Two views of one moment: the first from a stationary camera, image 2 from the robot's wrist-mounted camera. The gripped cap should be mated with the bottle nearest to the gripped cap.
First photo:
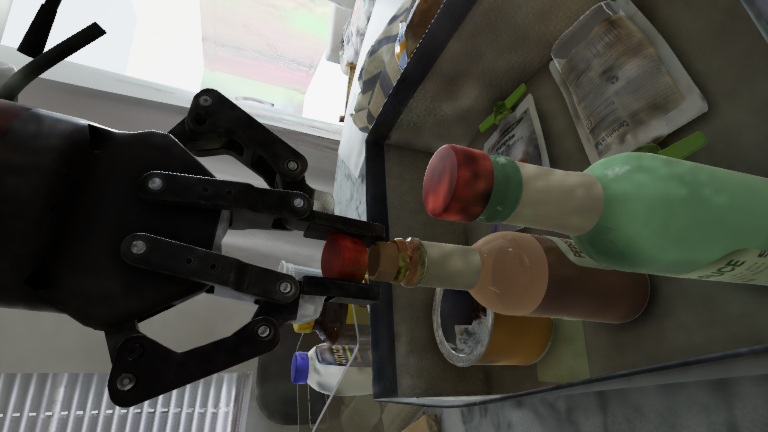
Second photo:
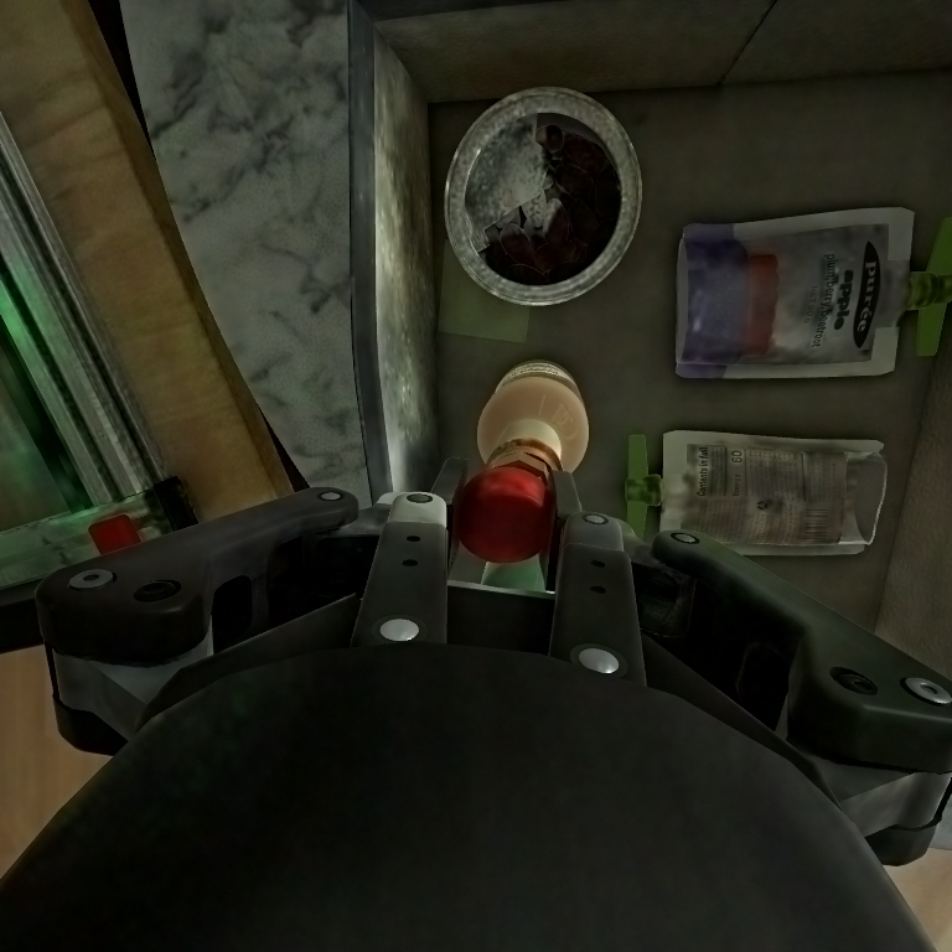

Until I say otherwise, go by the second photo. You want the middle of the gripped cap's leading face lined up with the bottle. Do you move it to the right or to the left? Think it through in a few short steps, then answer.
Leading end at [505, 503], bottle at [516, 494]
Gap along the axis ≈ 9.8 mm
Pushed straight on, it lands at [508, 492]
Its miss has a component of 8.8 px to the left
Scale that way ≈ 3.36 px/mm
Offset = 8.8 / 3.36 = 2.6 mm
=> Right
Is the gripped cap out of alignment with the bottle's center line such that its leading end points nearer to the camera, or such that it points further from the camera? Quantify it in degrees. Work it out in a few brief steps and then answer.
If it were straight, the gripped cap would be seen about 21° from end-on
It's seen about 34° from end-on
Its tail end leans 34 - 21 = 13° further from the camera, so its leading end points nearer to the camera
=> Nearer, 13°
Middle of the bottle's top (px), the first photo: [373, 260]
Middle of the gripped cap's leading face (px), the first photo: [354, 263]
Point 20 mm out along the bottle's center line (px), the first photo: [335, 256]
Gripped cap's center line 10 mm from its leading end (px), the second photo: [501, 524]
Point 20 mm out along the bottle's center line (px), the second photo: [511, 518]
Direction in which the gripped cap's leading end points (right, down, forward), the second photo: [0.13, -0.51, 0.85]
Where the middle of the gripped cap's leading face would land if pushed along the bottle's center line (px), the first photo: [373, 265]
